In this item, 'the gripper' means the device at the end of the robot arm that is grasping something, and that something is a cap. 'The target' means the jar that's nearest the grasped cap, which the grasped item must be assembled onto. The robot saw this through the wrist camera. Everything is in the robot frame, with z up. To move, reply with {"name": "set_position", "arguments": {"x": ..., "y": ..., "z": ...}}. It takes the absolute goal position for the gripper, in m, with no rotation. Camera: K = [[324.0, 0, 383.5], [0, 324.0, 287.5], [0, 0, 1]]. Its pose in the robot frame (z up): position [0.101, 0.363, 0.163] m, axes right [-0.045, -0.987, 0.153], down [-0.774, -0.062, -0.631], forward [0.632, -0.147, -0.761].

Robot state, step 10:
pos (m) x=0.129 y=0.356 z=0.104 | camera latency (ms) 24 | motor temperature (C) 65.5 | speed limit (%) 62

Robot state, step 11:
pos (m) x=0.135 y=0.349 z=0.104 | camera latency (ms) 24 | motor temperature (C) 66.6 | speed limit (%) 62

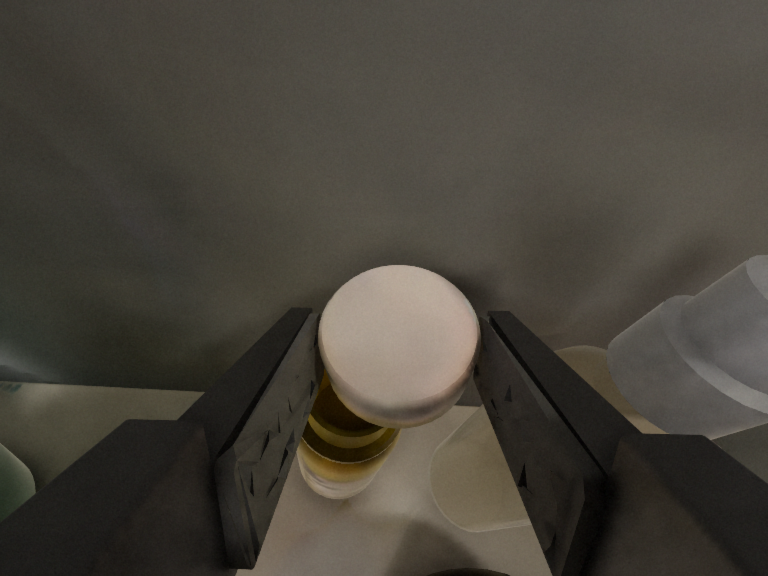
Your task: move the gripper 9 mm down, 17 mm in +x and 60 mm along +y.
{"name": "set_position", "arguments": {"x": 0.152, "y": 0.409, "z": 0.095}}
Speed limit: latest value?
62%
